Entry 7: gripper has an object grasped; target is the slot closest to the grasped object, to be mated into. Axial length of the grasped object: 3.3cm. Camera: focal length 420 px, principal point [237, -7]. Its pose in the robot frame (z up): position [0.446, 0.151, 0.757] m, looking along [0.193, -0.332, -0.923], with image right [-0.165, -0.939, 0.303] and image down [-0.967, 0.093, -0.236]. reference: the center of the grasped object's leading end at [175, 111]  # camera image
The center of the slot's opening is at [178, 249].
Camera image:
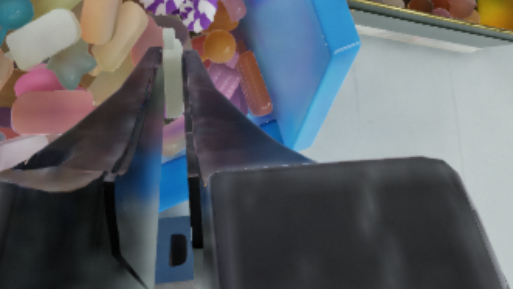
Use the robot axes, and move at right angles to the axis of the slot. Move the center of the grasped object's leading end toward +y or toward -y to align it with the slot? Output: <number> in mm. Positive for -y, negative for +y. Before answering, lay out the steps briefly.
Move to the right ≈ -1.6 mm, along [-0.08, -0.98, 0.16]
Move away from the viewer ≈ -1.0 mm, along [0.44, -0.18, -0.88]
y: -1.6 × -0.98 + -1.0 × -0.18 = 1.7 mm
Final answer: -1.7
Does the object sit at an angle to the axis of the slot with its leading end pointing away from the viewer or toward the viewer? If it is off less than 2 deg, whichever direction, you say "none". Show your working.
If it were straight, the object would be seen about 61° from end-on
It's seen about 52° from end-on
Its back end leans 61 - 52 = 9° toward the viewer, so its leading end points away from the viewer
Final answer: away
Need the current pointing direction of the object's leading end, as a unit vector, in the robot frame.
[-0.82, -0.03, -0.58]
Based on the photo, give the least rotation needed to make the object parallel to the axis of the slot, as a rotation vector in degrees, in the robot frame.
[1, 9, -1]
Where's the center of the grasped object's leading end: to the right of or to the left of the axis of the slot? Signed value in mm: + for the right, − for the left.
1.6
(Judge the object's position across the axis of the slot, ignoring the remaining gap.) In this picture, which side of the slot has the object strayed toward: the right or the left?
It has strayed toward the right.
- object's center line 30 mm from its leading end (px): [171, 36]
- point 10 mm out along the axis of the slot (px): [177, 227]
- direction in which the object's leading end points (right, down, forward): [-0.02, 0.92, 0.39]
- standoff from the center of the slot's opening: 58.0 mm
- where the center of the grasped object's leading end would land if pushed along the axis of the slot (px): [182, 246]
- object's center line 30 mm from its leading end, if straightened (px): [171, 30]
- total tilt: 9 deg
